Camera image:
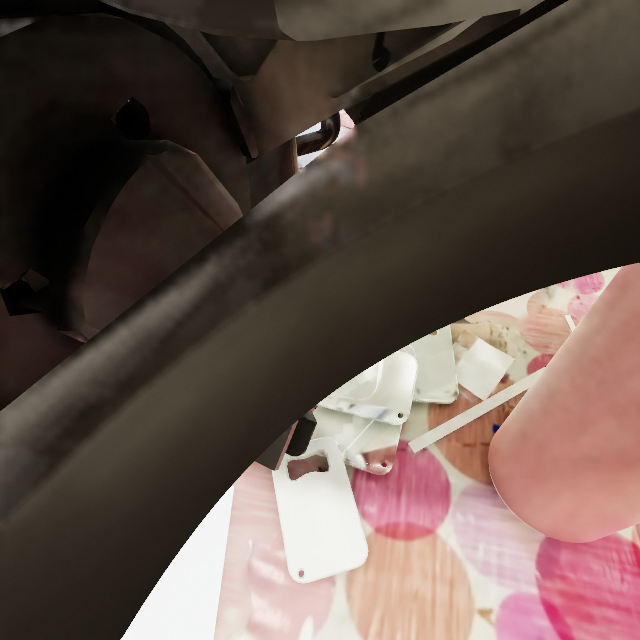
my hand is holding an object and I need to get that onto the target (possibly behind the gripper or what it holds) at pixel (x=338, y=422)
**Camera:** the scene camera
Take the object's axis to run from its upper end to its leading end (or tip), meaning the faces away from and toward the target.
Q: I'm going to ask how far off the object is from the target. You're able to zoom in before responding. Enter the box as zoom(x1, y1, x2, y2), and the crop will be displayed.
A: zoom(240, 290, 480, 530)
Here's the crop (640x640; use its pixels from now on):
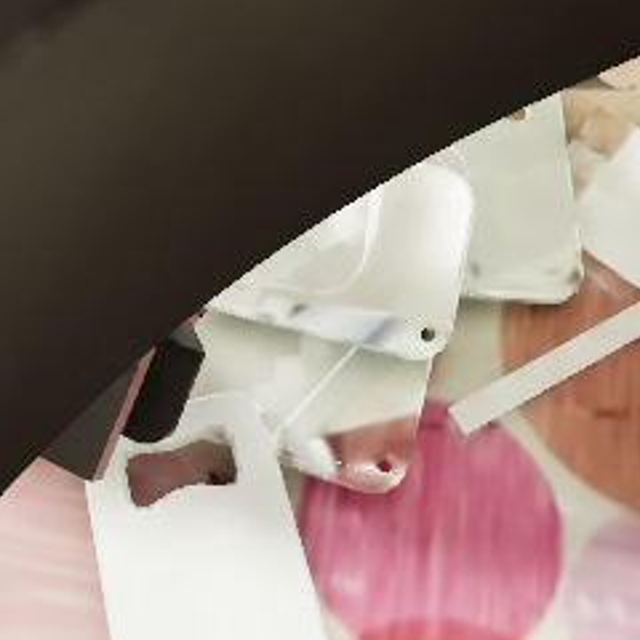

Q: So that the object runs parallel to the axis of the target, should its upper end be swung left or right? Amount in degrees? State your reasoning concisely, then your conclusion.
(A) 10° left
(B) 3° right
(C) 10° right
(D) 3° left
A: Leading end at [303, 234]
10 mm back along its center line: [297, 230]
If it were straight, that would be at [304, 214]
The difference has a component of 6.7 px left
At about 3.91 px/mm, that's 6.7 / 3.91 = 1.7 mm
Its upper end leans asin(1.7 / 10) = 10° that way, so its leading end points right
Answer: C

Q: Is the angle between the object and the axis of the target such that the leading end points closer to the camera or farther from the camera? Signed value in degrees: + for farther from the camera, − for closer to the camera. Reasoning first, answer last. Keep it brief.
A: Leading end at [303, 234]
10 mm back along its center line: [297, 230]
If it were straight, that would be at [304, 214]
The difference has a component of 14.4 px closer to the camera
At about 3.34 px/mm, that's 14.4 / 3.34 = 4.3 mm
Its upper end leans asin(4.3 / 10) = 25° that way, so its leading end points farther from the camera
Answer: 25

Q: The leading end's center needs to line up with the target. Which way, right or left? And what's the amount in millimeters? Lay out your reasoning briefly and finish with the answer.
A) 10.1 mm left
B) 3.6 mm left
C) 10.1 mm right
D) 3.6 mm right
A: Leading end at [303, 234], target at [261, 354]
Gap along the axis ≈ 13.5 mm
Pushed straight on, it lands at [301, 260]
Its miss has a component of 38.0 px right
Scale that way ≈ 3.76 px/mm
Offset = 38.0 / 3.76 = 10.1 mm
Answer: A

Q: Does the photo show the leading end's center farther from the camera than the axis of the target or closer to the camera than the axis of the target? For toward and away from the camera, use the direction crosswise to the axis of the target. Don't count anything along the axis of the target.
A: farther

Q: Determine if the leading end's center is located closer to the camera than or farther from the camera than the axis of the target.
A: farther

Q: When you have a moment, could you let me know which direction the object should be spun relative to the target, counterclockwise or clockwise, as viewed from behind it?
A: Clockwise

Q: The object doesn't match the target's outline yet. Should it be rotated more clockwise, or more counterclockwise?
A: It should be rotated more clockwise.

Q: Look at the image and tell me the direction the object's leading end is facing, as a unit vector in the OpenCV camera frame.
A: [0.23, 0.24, 0.94]

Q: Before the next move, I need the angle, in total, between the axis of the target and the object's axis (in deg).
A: 28
